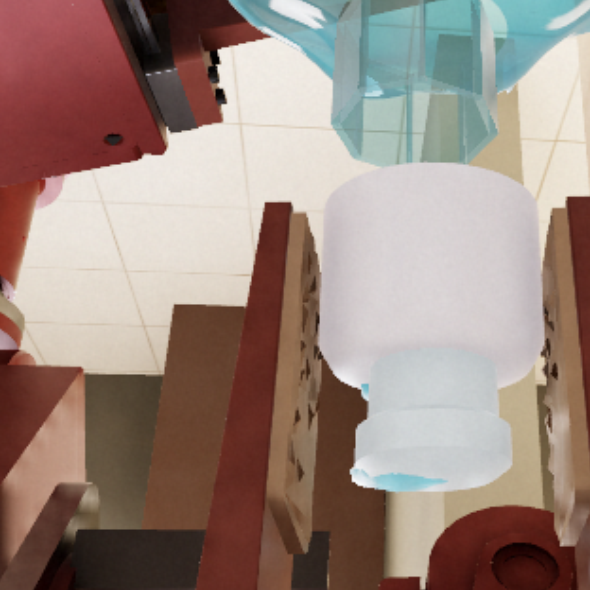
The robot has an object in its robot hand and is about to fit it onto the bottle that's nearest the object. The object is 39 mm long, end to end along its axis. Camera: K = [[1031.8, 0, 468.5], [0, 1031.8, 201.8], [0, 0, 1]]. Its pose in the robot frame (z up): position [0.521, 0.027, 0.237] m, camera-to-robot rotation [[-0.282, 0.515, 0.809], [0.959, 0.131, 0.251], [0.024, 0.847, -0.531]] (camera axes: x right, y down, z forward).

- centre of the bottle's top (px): [415, 129]
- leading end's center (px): [431, 215]
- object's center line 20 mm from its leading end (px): [432, 346]
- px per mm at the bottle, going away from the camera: 3.9
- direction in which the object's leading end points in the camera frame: [-0.02, -0.88, 0.47]
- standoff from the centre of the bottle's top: 16 mm
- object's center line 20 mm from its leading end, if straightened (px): [432, 342]
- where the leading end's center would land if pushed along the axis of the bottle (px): [431, 128]

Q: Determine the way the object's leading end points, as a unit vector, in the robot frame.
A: [-0.07, -0.02, -1.00]

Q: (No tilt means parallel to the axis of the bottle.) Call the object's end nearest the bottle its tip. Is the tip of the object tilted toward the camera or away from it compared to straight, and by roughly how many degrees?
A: Toward the camera, 4°

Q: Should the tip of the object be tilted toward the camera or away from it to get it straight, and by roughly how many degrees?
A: Away from the camera, 4°

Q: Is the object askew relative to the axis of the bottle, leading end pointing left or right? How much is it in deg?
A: 0°

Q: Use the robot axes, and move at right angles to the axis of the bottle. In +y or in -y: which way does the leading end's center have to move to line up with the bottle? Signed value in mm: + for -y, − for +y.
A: 2

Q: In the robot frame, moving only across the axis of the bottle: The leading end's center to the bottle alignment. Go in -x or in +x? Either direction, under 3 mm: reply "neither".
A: neither

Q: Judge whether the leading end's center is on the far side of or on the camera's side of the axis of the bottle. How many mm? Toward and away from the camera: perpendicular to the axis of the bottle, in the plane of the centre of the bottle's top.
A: 0 mm

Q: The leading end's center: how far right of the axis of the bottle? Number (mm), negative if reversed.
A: 2

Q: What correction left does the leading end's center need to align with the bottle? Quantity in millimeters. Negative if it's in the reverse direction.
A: 2

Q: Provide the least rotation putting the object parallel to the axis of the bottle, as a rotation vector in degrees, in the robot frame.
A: [1, -4, 0]
